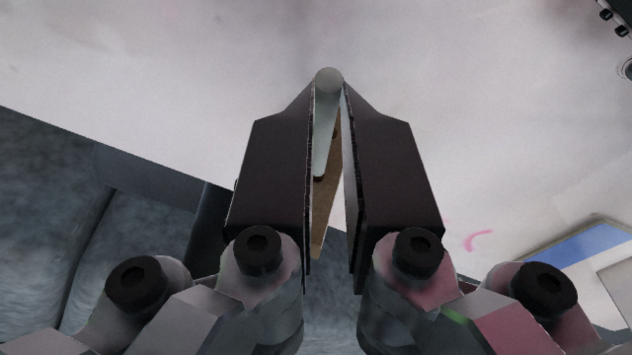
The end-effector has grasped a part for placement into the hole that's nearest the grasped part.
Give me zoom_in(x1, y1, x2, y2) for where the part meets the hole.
zoom_in(280, 120, 380, 220)
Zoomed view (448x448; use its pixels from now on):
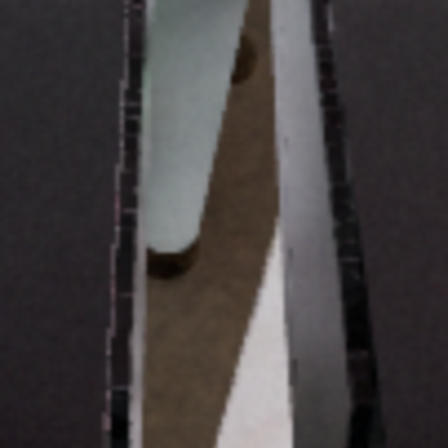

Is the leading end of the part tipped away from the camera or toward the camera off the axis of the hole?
Away

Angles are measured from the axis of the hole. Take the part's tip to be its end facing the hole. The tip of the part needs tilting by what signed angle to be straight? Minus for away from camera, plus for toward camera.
+15°

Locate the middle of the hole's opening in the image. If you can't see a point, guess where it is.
(163, 246)

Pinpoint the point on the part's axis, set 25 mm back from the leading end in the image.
(174, 172)

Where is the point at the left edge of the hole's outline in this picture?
(126, 242)

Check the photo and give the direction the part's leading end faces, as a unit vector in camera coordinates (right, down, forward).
[-0.02, 0.21, 0.98]

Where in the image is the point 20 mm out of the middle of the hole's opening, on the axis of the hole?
(170, 168)

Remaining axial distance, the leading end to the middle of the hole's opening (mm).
6.3 mm

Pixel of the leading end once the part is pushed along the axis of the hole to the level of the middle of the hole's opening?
(165, 247)

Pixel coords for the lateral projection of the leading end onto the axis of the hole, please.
(165, 223)
